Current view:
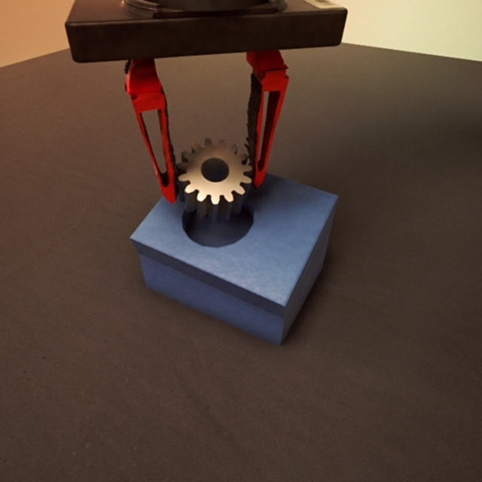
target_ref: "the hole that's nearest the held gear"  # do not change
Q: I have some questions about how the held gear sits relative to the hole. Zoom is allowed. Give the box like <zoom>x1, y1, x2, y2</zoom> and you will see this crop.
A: <zoom>130, 130, 280, 280</zoom>
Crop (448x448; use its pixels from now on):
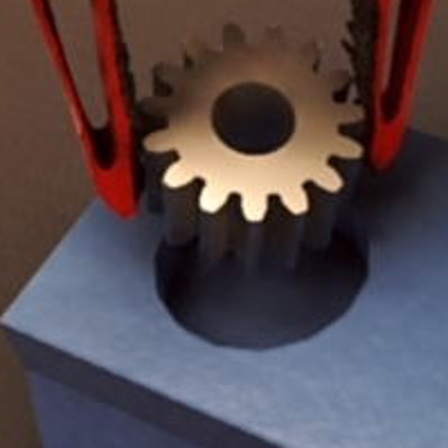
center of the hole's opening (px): [261, 258]
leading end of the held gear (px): [246, 183]
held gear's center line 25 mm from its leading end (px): [253, 119]
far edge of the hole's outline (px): [244, 177]
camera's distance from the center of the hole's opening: 22.8 cm
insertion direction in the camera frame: [0.07, 0.54, 0.84]
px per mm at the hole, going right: 4.9
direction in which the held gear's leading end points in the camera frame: [-0.12, 0.35, 0.93]
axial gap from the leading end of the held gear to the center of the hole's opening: 7.2 mm
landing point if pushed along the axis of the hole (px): [251, 205]
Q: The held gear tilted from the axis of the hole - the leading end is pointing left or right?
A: left
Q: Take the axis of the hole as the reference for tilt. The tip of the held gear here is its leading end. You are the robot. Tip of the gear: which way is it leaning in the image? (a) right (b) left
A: b
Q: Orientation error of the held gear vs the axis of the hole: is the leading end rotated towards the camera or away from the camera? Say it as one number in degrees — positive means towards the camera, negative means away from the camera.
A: -15
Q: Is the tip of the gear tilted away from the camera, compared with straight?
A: Yes
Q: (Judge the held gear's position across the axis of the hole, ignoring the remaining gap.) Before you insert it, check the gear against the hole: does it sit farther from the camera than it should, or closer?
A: Farther
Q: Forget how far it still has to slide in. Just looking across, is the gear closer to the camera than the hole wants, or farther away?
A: farther away
